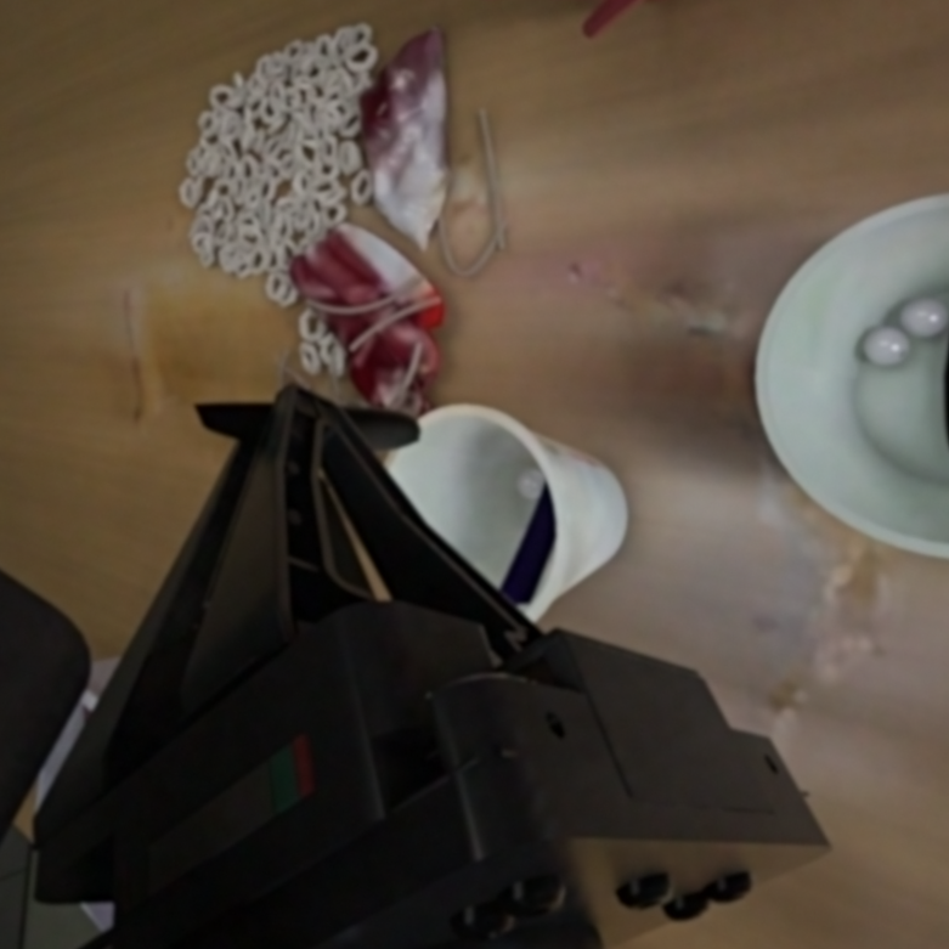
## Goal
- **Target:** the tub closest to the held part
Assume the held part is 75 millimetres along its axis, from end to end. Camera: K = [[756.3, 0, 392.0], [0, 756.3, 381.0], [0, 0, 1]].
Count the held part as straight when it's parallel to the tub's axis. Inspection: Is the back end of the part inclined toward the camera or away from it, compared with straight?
The back end is inclined 5.5° toward the camera.
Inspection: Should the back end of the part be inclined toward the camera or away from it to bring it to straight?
The back end should be inclined 5.5° away from the camera.
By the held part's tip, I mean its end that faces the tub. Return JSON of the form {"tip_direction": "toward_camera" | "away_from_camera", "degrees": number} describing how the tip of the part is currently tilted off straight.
{"tip_direction": "away_from_camera", "degrees": 5.5}
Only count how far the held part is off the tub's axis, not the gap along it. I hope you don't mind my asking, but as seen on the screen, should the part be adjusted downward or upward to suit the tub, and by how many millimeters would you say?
Downward, 26.0 mm
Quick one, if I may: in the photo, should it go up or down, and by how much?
Down, 26.0 mm
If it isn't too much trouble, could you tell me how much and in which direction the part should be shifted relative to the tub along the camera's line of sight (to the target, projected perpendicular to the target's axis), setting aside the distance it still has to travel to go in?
13.1 mm away from the camera
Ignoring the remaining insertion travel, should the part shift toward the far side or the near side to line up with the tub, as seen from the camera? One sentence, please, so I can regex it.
It should shift toward the far side.
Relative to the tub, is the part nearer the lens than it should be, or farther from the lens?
Nearer
